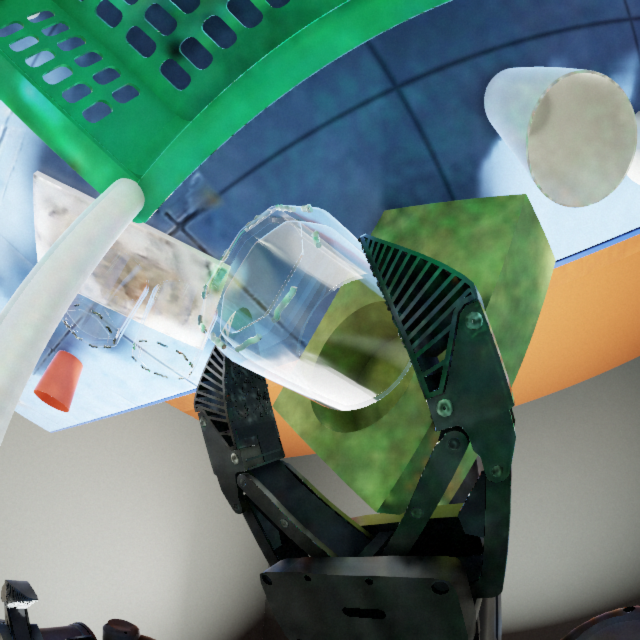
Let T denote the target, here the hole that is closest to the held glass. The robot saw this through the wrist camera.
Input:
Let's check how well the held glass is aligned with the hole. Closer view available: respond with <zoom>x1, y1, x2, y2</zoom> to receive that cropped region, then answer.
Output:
<zoom>190, 180, 500, 490</zoom>
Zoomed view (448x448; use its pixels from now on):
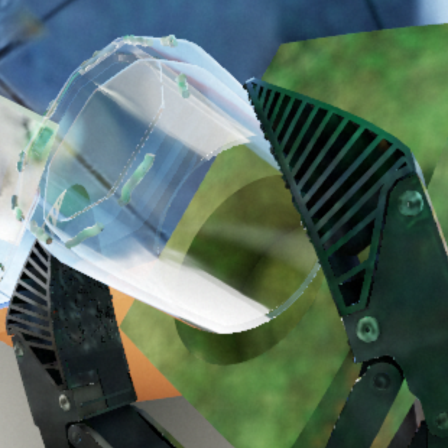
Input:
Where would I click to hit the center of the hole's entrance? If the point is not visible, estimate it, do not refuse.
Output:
(243, 264)
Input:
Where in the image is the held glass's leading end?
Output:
(234, 228)
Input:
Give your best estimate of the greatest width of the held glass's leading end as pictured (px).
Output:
211 px
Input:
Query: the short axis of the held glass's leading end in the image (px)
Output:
164 px
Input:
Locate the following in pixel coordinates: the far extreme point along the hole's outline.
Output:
(197, 232)
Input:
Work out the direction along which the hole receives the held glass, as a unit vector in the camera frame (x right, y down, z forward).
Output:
[0.72, 0.48, 0.49]
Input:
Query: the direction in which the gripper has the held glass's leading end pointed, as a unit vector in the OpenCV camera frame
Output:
[0.60, 0.40, 0.69]
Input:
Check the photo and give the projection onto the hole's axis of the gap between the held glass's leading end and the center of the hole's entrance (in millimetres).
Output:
12.2 mm
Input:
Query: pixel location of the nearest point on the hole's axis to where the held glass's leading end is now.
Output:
(220, 250)
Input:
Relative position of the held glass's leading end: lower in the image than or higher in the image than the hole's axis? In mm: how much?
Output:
Higher, 9.0 mm
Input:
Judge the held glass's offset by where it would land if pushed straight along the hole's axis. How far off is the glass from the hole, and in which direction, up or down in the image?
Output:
9.0 mm up
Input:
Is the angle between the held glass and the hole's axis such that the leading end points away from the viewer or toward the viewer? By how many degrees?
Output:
Away, 14.3°
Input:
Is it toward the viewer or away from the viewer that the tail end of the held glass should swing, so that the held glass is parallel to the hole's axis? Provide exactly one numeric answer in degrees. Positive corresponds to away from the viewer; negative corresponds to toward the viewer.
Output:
14.3
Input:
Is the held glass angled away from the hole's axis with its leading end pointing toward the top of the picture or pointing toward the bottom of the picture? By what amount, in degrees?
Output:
Up, 0.3°
